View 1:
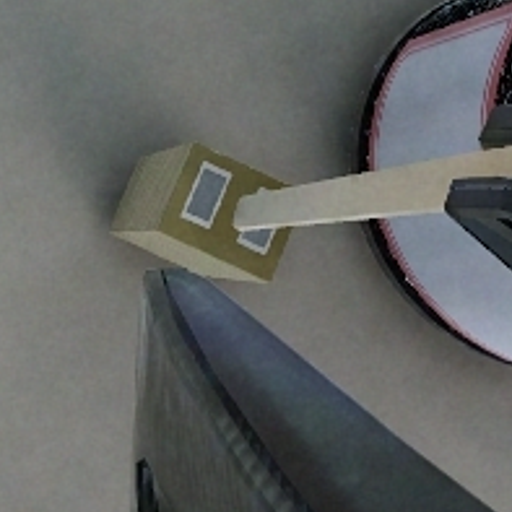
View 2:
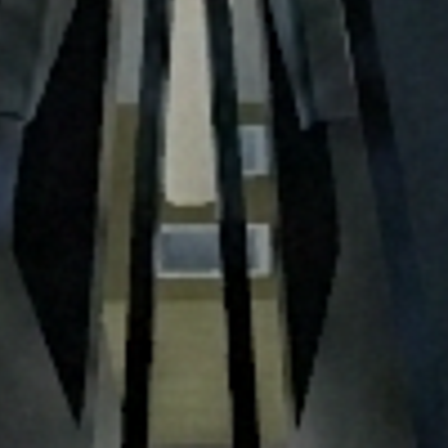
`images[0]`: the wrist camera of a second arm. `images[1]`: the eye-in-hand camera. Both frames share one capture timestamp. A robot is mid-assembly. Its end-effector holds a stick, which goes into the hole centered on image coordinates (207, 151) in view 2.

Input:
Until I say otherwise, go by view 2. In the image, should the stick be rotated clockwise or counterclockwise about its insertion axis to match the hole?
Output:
clockwise
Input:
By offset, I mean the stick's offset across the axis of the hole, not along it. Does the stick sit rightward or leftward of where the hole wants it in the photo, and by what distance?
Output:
Leftward, 1 mm
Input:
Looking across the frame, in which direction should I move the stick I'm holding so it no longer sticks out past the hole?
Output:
To the right.
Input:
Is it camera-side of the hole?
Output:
Yes.
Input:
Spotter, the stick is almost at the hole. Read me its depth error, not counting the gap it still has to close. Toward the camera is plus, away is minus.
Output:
+6 mm
